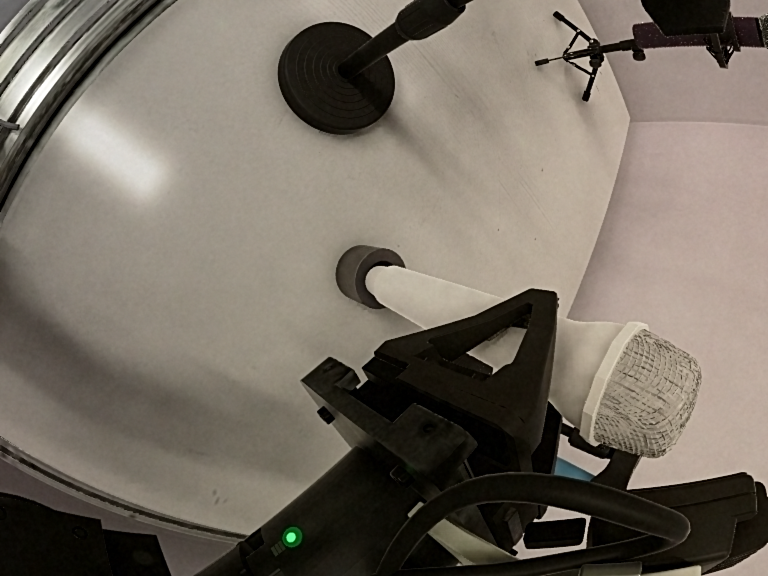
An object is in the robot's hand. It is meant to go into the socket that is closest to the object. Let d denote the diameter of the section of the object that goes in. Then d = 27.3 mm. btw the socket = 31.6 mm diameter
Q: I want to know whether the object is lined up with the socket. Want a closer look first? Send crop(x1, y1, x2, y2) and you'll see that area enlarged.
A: crop(330, 190, 470, 330)
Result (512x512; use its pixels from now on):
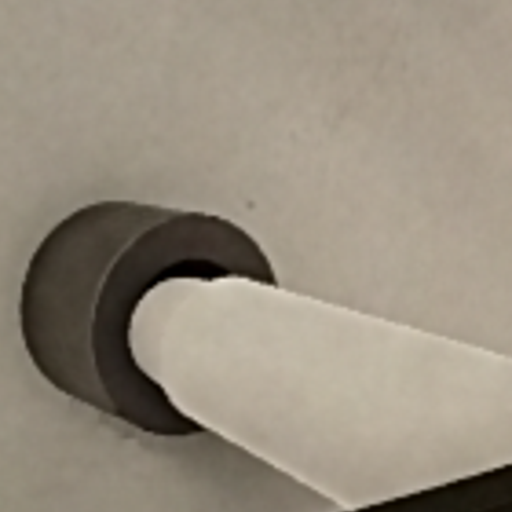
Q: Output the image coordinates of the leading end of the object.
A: (175, 329)
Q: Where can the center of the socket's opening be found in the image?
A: (190, 326)
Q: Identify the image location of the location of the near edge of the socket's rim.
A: (134, 309)
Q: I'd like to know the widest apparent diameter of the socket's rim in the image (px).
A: 137
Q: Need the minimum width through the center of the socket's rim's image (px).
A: 113
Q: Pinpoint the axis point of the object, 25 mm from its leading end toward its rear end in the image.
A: (230, 353)
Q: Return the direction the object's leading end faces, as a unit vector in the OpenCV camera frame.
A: [-0.47, -0.21, 0.86]
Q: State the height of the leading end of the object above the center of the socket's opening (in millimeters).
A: 3.6
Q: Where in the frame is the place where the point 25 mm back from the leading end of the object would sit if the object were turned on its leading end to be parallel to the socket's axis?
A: (238, 349)
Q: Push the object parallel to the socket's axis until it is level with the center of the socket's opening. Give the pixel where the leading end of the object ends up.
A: (167, 327)
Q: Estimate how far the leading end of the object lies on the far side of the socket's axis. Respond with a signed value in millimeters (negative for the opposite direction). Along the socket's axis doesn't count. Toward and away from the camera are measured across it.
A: -6.0
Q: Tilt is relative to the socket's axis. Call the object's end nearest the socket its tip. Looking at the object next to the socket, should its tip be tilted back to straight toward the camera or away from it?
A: Its tip should be tilted back toward the camera.
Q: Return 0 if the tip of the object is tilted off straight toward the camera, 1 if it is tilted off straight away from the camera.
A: 1
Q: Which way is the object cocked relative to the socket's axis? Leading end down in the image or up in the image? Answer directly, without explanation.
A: up
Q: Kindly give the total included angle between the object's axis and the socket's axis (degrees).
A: 5
